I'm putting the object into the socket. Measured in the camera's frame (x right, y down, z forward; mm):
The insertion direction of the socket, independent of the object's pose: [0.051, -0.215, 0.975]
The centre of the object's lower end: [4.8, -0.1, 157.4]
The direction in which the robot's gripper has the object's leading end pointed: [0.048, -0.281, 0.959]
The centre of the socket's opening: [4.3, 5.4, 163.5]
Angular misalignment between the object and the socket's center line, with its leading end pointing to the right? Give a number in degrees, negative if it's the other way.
0

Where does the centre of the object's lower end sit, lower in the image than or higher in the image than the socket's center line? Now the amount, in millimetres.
6.6 mm higher

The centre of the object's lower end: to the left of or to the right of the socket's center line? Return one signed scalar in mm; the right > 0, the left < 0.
0.7

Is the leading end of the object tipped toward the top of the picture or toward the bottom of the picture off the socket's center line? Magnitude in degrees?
4° up
